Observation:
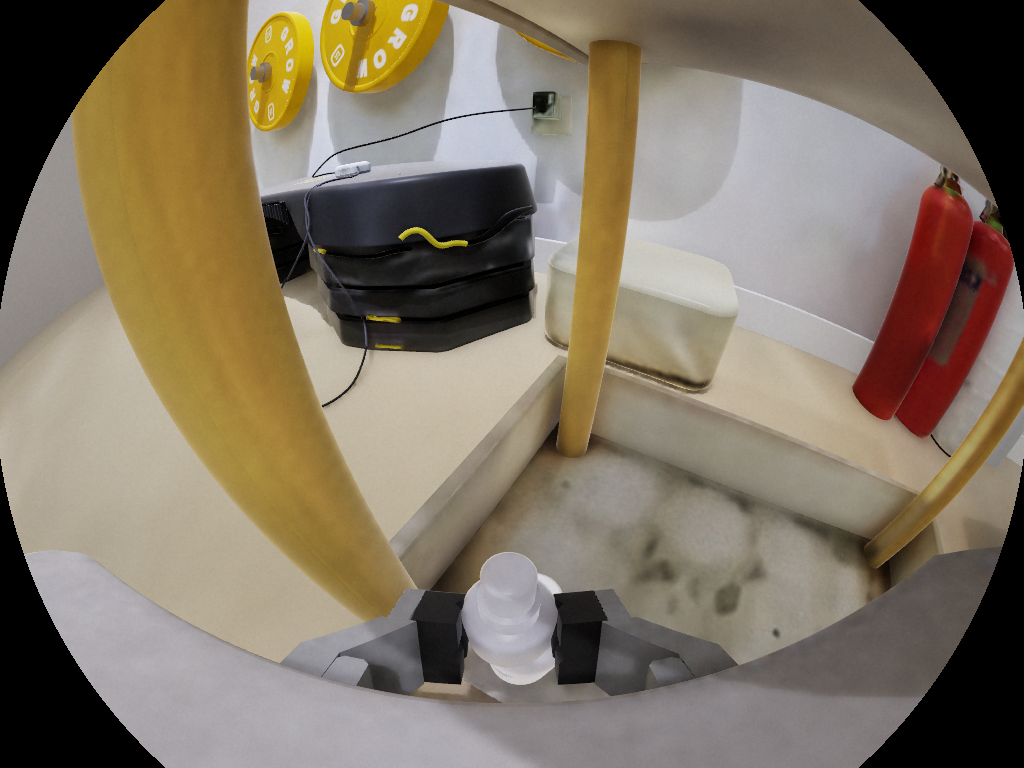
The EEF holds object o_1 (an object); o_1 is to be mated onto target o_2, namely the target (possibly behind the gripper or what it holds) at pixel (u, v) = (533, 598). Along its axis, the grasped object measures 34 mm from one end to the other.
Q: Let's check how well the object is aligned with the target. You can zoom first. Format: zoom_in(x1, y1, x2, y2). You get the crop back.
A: zoom_in(360, 510, 570, 720)
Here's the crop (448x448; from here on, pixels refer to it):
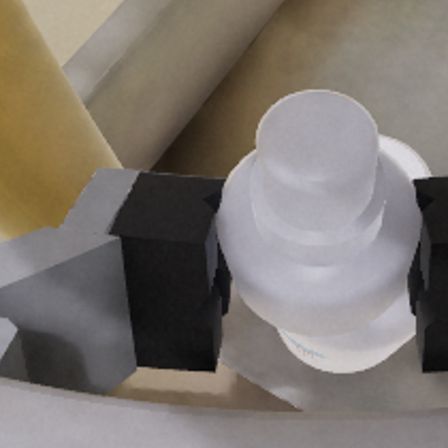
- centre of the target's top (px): (369, 188)
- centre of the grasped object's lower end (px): (319, 254)
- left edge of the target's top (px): (305, 188)
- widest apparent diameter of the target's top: 126 px
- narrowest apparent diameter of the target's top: 113 px
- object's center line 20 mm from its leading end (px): (318, 195)
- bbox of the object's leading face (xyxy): [229, 178, 409, 336]
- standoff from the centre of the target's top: 2.7 mm
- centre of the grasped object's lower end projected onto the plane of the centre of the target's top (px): (319, 258)
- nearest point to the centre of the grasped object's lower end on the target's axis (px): (371, 182)
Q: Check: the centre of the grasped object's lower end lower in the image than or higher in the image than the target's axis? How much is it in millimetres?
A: 9.7 mm lower
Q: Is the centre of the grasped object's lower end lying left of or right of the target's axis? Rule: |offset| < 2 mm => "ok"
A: left
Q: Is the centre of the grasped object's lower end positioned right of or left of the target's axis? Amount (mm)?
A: 6.5 mm left
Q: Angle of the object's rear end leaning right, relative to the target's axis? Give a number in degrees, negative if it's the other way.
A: 0
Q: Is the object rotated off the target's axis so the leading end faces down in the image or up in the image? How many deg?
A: 6° down
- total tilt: 6°
